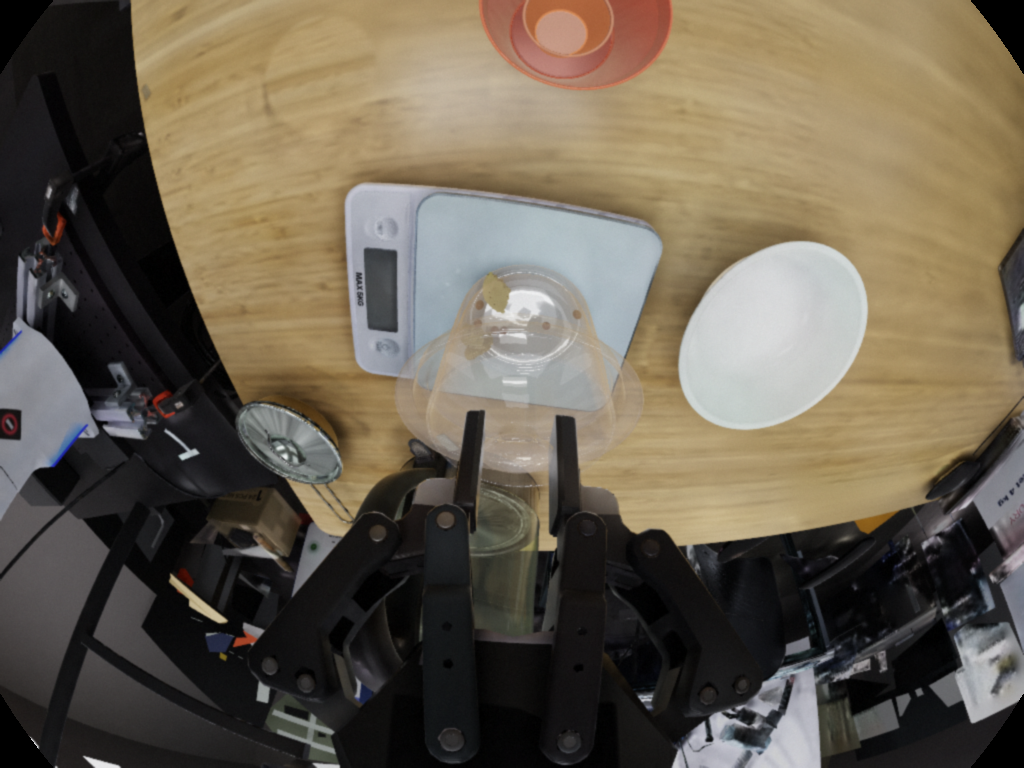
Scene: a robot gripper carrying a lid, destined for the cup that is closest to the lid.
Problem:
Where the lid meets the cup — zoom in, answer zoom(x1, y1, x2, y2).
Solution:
zoom(360, 60, 840, 540)
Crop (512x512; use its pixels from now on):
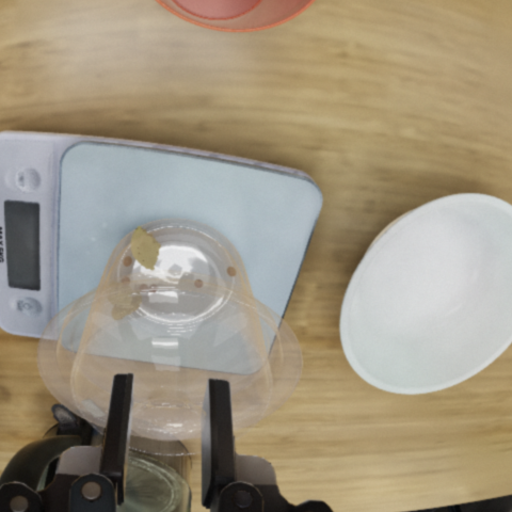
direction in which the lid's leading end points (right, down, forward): [0.04, -0.79, 0.61]
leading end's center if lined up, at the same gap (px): (170, 412)
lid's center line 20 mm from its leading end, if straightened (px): (168, 388)

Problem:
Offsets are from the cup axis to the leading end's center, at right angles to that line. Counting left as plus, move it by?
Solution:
-1 mm

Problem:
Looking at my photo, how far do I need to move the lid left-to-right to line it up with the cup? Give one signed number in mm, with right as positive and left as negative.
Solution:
+1 mm
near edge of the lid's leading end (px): (173, 268)

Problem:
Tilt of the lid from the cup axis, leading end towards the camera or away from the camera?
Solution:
towards

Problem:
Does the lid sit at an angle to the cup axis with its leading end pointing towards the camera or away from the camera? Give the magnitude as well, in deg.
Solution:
13 degrees towards
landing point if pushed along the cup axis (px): (170, 334)
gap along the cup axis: 9 mm
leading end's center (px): (170, 350)

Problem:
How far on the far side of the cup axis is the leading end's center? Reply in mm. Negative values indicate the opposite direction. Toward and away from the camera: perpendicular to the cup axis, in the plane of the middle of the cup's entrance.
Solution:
-34
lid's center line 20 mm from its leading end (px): (168, 396)
